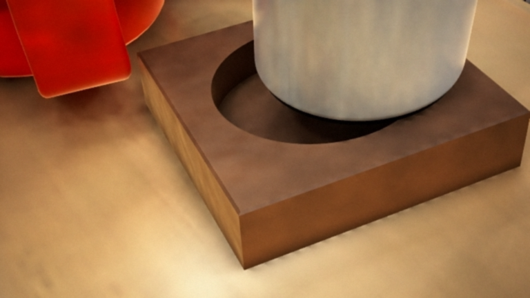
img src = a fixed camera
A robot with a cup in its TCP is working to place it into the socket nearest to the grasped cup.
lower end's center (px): (358, 61)
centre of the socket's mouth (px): (316, 78)
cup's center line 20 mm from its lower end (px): (361, 11)
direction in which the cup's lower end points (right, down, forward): [0.03, 0.72, 0.69]
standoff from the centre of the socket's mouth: 2.7 mm
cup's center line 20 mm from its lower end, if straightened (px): (360, 8)
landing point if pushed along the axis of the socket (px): (358, 67)

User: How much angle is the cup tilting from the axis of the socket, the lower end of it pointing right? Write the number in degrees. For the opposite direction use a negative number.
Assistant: -1

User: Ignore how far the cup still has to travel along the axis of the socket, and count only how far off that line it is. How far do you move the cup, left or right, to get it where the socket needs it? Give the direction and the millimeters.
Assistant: 13.8 mm left

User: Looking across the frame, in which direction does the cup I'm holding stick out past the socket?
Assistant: To the right.

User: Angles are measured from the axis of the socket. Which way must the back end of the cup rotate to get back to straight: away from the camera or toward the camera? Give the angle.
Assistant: Away from the camera, 4°

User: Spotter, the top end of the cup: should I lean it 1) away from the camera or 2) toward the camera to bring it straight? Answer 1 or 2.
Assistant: 1

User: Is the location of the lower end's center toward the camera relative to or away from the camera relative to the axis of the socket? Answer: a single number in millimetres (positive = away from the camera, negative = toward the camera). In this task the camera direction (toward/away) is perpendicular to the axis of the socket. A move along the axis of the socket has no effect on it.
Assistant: 6.4
